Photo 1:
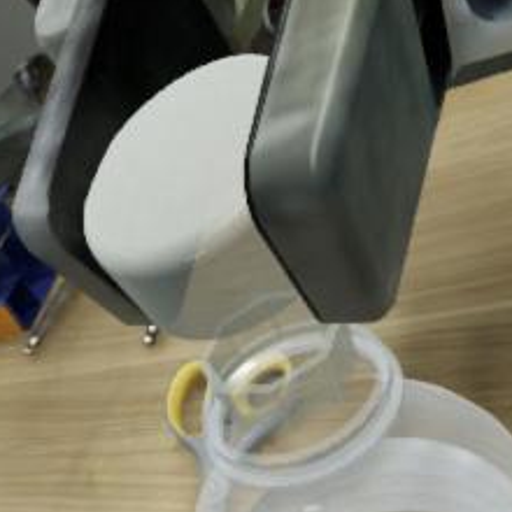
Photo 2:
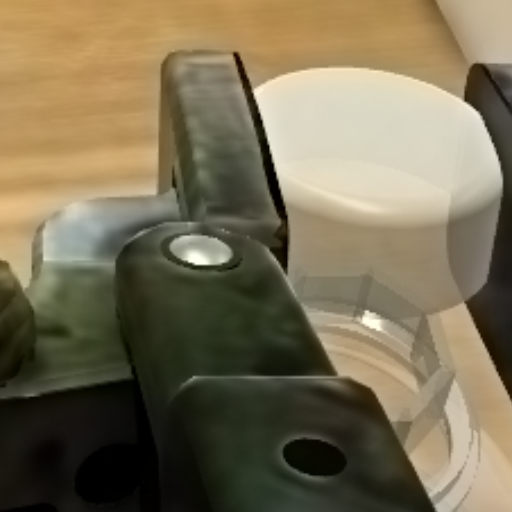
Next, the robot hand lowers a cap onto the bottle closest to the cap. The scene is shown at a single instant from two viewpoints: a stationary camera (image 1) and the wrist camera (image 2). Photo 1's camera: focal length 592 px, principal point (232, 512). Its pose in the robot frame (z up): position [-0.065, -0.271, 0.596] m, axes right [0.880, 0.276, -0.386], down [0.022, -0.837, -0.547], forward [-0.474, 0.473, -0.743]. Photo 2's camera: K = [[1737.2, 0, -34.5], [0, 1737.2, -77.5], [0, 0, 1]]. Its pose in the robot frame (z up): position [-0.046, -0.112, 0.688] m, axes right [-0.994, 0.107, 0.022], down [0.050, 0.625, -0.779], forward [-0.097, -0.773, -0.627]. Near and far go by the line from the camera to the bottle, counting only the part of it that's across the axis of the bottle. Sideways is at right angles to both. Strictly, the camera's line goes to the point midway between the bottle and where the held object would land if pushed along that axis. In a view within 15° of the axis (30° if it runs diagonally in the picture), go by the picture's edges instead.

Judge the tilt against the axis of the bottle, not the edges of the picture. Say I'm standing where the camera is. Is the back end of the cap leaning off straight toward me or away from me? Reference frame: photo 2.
Away

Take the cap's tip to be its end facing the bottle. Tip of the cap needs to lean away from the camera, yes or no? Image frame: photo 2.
Yes

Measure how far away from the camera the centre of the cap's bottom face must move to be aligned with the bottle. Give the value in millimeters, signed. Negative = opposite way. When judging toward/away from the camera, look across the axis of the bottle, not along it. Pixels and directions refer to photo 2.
0.0

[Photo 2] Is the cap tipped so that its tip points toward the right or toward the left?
Its tip points toward the right.

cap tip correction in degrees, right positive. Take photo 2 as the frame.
-5
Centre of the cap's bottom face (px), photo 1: (236, 240)
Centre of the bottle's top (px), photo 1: (267, 338)
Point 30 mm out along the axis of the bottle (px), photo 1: (156, 90)
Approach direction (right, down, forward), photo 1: [0.39, 0.55, 0.74]
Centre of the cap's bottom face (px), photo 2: (353, 233)
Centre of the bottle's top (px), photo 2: (352, 339)
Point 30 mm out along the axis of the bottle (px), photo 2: (407, 124)
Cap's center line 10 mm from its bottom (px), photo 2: (365, 142)
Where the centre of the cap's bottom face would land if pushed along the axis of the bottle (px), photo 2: (329, 332)
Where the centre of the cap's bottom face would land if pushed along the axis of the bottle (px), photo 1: (279, 342)
